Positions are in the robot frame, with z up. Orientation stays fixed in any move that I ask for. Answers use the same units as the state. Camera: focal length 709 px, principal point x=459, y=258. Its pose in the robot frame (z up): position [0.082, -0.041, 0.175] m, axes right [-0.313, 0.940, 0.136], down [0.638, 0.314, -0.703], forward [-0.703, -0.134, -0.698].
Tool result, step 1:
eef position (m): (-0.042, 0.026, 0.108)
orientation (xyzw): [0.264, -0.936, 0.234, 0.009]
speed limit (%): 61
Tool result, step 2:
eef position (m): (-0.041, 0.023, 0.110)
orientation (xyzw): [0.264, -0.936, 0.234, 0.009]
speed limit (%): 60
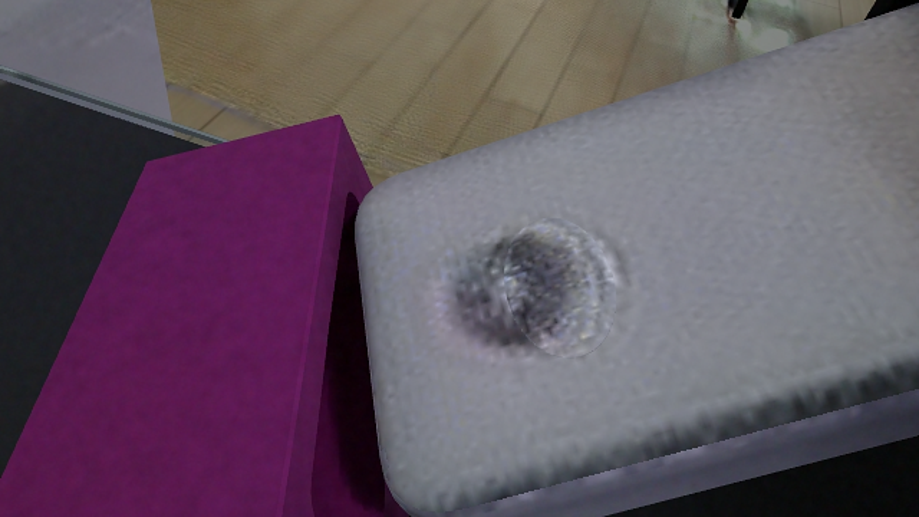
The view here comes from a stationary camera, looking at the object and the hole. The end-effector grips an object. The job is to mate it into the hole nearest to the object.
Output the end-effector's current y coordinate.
0.023
